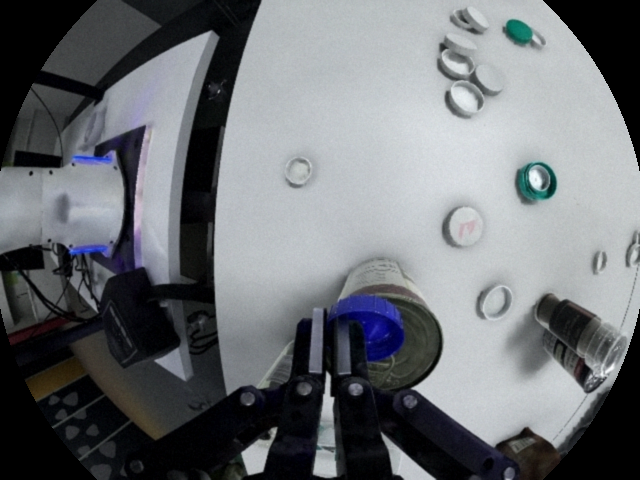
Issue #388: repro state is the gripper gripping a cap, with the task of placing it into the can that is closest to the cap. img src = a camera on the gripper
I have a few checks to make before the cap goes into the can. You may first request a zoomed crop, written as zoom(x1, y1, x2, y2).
zoom(200, 150, 530, 480)
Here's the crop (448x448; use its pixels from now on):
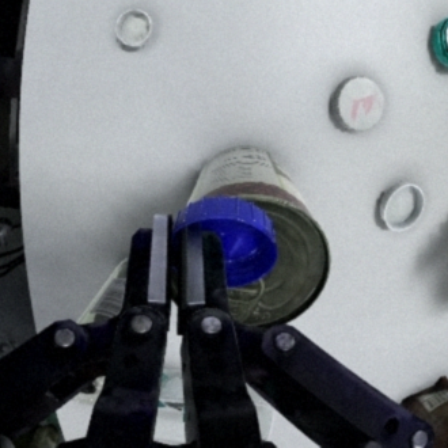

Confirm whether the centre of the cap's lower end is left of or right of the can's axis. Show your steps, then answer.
Leading end at (222, 233), can at (246, 275)
Gap along the axis ≈ 8.3 mm
Pushed straight in, it lands at (223, 224)
Its miss has a component of 24.7 px left
Scale that way ≈ 2.39 px/mm
Offset = 24.7 / 2.39 = 10.3 mm
Answer: left

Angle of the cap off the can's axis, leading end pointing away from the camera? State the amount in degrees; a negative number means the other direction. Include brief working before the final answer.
If it were straight, the cap would be seen about 27° from end-on
It's seen about 46° from end-on
Its tail end leans 46 - 27 = 19° away from the camera, so its leading end points toward the camera
Answer: -19

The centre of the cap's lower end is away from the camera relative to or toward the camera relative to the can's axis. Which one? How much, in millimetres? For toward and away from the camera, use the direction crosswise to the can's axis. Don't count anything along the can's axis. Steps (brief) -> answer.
Leading end at (222, 233), can at (246, 275)
Gap along the axis ≈ 8.3 mm
Pushed straight in, it lands at (223, 224)
Its miss has a component of 51.0 px toward the camera
Scale that way ≈ 2.02 px/mm
Offset = 51.0 / 2.02 = 25.2 mm
Answer: toward, 25.2 mm
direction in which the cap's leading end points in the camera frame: [0.22, -0.43, 0.87]
